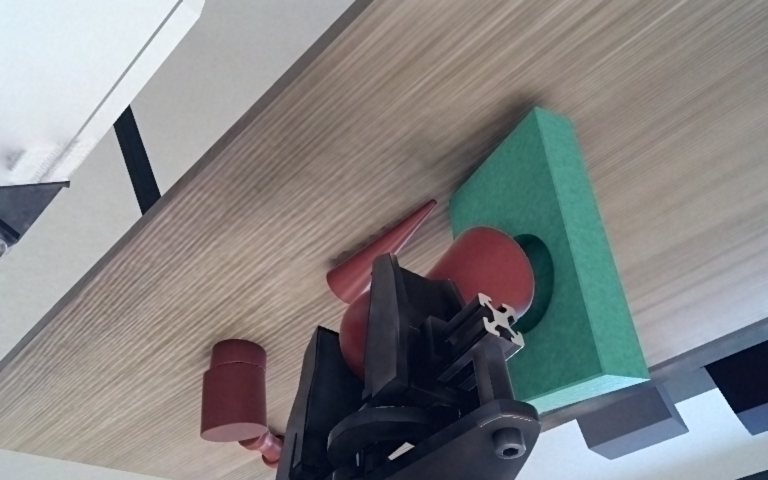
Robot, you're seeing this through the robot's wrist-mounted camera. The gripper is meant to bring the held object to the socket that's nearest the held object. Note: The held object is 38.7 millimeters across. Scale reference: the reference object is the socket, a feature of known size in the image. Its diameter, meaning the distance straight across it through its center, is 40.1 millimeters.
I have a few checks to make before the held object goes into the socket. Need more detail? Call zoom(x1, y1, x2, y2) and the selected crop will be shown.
zoom(250, 100, 630, 480)
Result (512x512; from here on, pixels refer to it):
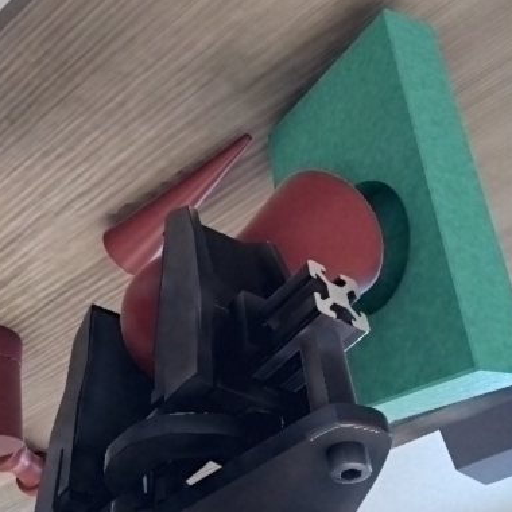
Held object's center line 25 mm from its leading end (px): (269, 263)
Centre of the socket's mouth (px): (361, 247)
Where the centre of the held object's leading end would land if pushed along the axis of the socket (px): (362, 239)

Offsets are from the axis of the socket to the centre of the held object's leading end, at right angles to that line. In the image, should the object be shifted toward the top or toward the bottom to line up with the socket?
Toward the bottom

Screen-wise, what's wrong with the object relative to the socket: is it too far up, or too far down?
It's too far up on the screen.
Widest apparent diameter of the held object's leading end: 136 px
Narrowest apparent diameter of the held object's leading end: 99 px

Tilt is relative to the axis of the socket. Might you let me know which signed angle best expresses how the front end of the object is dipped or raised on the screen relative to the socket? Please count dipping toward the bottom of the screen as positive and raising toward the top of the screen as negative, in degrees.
-26°
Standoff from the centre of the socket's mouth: 12.2 mm

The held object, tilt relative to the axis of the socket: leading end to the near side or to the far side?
Far side

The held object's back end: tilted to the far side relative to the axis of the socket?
No
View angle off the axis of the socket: 53°
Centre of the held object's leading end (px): (327, 232)
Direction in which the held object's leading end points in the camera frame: [0.75, -0.28, 0.60]
